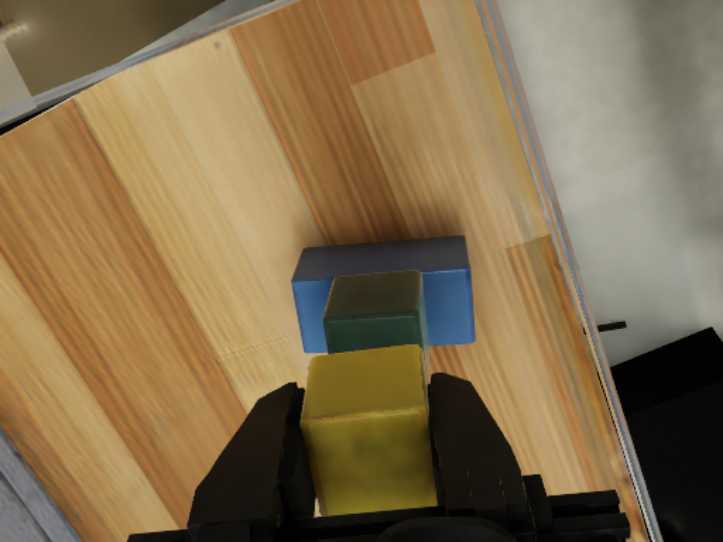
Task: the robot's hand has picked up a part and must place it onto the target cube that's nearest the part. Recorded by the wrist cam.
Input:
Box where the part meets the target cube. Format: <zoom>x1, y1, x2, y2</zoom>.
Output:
<zoom>210, 220, 520, 530</zoom>
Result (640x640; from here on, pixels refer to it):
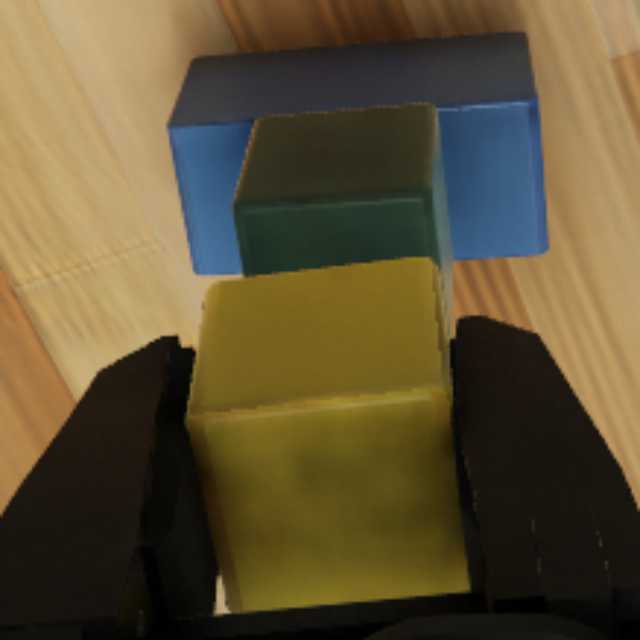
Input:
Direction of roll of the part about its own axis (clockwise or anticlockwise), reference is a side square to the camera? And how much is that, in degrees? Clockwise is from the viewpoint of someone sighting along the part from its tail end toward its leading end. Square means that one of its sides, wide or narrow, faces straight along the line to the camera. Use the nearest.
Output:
8.7° anticlockwise
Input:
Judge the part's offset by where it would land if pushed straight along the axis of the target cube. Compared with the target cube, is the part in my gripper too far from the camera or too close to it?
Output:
It's too close to the camera.
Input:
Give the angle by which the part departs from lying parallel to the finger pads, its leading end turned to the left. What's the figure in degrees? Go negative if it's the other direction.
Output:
0.1
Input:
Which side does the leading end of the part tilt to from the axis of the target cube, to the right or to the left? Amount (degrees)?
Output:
3.6° left
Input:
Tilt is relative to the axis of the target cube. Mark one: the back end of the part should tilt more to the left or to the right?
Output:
left
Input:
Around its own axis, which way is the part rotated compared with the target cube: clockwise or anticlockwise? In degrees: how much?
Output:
1.0° anticlockwise
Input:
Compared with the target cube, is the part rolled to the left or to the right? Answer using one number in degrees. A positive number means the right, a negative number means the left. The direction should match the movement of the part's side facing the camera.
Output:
-1.0
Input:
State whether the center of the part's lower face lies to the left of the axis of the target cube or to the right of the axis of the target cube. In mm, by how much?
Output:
0.4 mm right
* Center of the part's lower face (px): [336, 364]
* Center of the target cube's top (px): [342, 289]
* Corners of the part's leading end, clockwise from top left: [203, 278], [436, 250], [462, 446], [243, 470]
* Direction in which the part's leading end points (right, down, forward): [0.02, -0.41, 0.91]
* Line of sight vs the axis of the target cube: 32.5°
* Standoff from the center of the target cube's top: 23.7 mm
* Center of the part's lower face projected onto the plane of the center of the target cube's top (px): [347, 269]
